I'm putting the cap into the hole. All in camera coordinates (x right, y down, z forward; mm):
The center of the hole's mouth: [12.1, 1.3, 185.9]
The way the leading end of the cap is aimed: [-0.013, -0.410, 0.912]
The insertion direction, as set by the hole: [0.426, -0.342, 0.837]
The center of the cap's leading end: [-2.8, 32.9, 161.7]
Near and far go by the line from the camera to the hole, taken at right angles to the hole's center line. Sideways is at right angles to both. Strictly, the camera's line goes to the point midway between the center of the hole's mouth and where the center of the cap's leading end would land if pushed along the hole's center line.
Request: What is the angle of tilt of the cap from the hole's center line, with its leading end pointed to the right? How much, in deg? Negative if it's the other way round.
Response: -21.7
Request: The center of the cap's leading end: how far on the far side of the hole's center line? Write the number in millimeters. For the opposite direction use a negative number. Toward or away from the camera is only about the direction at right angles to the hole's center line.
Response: 15.3
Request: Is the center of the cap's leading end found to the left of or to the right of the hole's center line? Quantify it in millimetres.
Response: right, 13.0 mm
